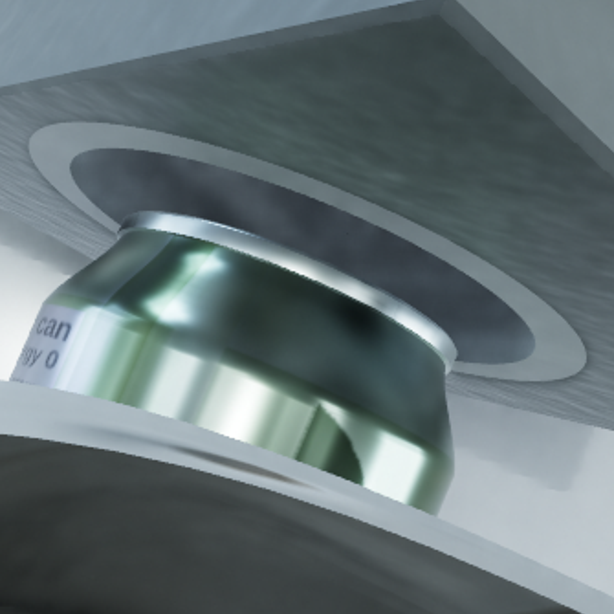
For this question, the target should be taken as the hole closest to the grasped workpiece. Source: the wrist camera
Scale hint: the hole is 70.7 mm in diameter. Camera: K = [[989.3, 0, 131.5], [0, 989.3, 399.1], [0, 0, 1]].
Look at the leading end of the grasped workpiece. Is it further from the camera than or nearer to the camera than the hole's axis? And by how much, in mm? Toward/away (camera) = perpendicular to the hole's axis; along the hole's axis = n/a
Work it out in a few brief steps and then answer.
Leading end at [285, 289], hole at [291, 266]
Gap along the axis ≈ 2.6 mm
Pushed straight in, it lands at [292, 274]
Its miss has a component of 6.6 px further from the camera
Scale that way ≈ 1.49 px/mm
Offset = 6.6 / 1.49 = 4.4 mm
Answer: 4.4 mm further
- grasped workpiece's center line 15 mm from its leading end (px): [246, 380]
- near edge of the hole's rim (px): [319, 200]
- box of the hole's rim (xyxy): [69, 148, 535, 363]
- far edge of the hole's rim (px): [274, 307]
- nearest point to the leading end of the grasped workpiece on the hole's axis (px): [284, 282]
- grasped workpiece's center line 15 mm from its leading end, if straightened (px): [246, 380]
